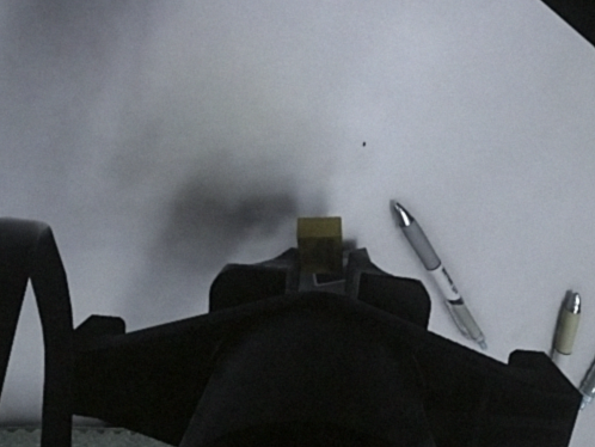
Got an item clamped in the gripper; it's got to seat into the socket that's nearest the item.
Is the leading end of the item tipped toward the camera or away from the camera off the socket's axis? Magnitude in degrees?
away, 9°
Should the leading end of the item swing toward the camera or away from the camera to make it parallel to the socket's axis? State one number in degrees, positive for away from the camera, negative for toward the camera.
-9
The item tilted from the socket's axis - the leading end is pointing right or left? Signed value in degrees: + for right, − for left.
0
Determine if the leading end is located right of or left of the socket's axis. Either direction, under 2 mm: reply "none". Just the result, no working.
left
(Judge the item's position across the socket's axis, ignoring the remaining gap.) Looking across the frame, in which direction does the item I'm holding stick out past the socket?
To the left.
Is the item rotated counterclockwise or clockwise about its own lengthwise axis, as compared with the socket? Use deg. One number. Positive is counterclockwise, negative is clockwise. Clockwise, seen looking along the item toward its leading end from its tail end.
-9
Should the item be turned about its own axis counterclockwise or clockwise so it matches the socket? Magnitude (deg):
counterclockwise, 9°
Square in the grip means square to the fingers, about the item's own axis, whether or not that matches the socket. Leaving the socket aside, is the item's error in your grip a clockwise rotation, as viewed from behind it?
No
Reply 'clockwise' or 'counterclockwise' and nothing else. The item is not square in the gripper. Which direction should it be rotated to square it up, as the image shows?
clockwise
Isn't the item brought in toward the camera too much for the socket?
Yes
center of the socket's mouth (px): [335, 271]
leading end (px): [322, 264]
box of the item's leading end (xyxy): [301, 253, 342, 275]
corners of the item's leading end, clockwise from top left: [302, 255], [341, 253], [342, 273], [301, 275]
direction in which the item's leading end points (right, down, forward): [0.03, 0.68, 0.73]
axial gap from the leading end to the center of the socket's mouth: 17.9 mm
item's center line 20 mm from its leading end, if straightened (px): [320, 237]
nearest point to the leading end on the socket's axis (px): [334, 249]
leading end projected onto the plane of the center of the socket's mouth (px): [323, 285]
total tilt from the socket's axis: 9°
